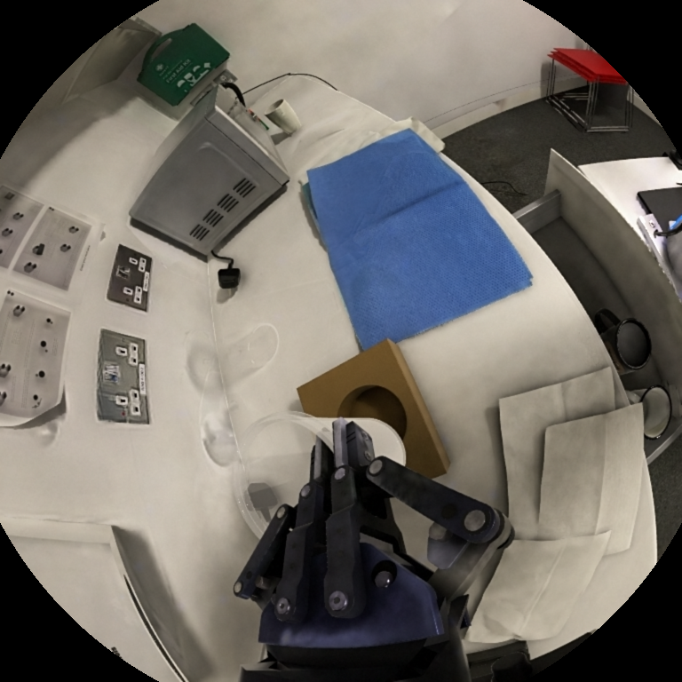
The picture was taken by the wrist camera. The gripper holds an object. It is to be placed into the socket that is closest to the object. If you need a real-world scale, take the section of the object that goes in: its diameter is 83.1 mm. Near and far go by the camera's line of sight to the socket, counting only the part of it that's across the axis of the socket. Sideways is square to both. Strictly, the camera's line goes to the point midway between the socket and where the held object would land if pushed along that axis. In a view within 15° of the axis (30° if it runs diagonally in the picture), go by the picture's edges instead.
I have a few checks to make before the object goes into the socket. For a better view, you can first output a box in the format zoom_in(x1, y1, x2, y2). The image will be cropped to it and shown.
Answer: zoom_in(230, 310, 470, 550)
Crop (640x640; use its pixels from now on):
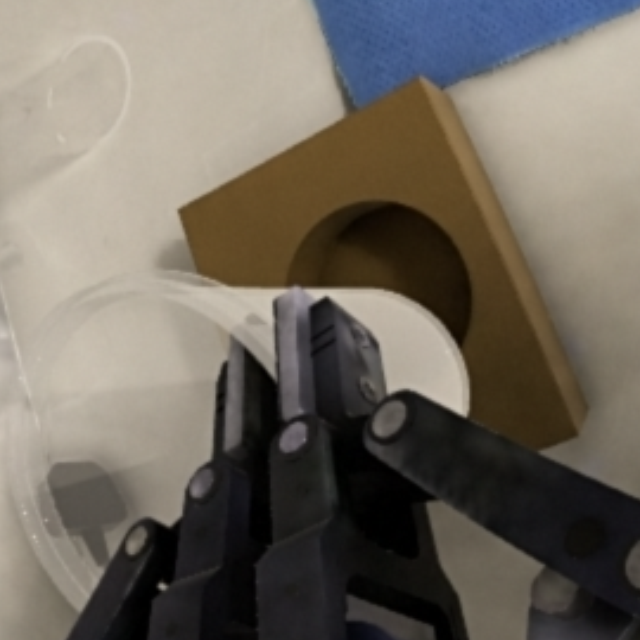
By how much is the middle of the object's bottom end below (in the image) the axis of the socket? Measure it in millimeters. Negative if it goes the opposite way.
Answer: +34.1
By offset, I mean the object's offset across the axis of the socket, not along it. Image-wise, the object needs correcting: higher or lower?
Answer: Higher
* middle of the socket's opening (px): x=373, y=300
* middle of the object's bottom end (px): x=368, y=390
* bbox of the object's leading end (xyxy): [276, 288, 470, 487]
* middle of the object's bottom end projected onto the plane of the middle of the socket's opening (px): x=393, y=378
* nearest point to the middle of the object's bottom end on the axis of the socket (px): x=346, y=305
